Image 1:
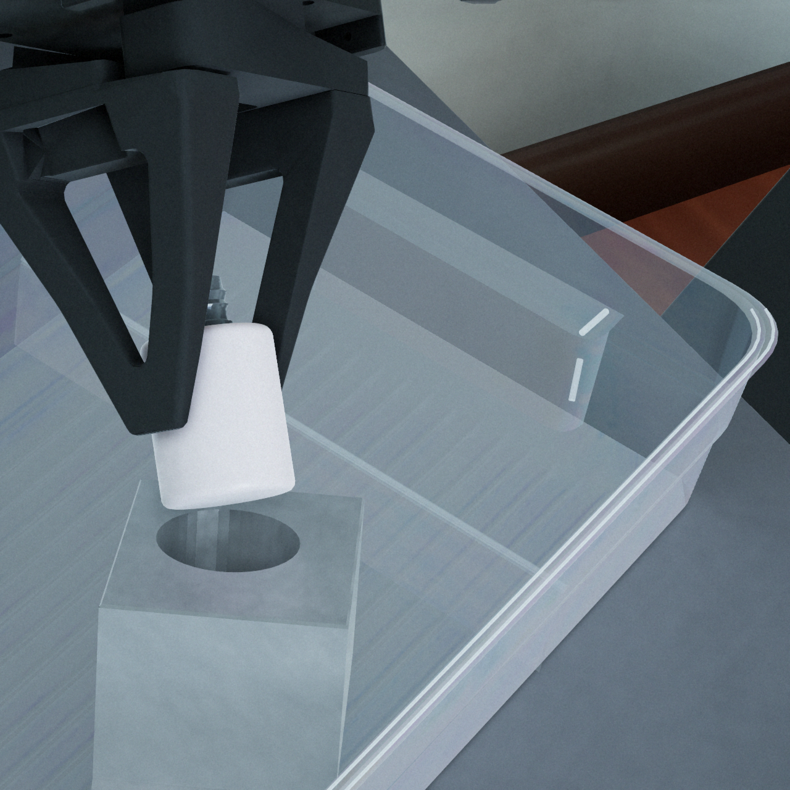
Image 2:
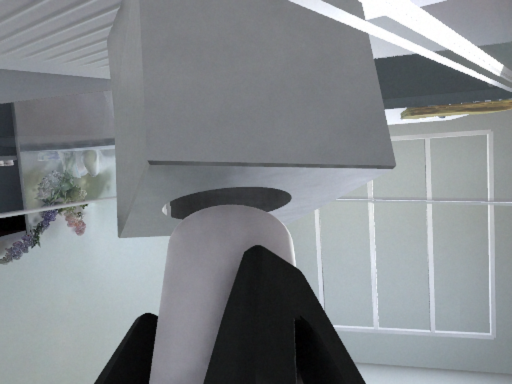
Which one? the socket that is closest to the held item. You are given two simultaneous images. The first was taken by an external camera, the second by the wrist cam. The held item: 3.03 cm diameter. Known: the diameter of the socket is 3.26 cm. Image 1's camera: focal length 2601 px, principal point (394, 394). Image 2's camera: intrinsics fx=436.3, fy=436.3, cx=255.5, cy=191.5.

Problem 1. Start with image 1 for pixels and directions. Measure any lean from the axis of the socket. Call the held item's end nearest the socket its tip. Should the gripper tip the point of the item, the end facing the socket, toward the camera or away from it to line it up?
Away from it

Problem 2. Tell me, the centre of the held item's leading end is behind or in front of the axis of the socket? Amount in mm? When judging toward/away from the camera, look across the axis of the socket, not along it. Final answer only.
0.2 mm behind

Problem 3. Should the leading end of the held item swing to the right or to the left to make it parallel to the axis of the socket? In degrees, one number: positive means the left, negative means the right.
12

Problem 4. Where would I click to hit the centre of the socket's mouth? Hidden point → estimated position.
(228, 540)

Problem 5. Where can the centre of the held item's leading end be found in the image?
(229, 499)

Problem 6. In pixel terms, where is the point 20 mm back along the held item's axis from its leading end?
(216, 412)

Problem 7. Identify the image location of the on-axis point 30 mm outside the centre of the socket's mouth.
(235, 418)

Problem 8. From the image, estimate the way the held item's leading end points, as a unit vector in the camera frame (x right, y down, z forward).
[0.15, 0.98, -0.11]

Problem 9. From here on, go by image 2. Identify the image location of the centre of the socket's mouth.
(227, 205)

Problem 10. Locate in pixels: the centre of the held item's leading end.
(231, 244)

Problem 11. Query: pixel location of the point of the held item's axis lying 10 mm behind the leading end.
(231, 278)

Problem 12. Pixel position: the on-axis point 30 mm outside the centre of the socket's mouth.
(240, 329)

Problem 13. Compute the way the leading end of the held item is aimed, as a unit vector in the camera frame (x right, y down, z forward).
[-0.04, -0.68, 0.73]

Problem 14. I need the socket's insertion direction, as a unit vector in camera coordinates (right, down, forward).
[-0.11, -0.96, 0.27]

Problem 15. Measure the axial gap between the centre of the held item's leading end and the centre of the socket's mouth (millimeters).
10.0

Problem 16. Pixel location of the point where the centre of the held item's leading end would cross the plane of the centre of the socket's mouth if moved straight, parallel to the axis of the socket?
(227, 205)

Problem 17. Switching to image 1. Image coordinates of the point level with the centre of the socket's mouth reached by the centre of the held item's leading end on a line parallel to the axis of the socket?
(227, 539)
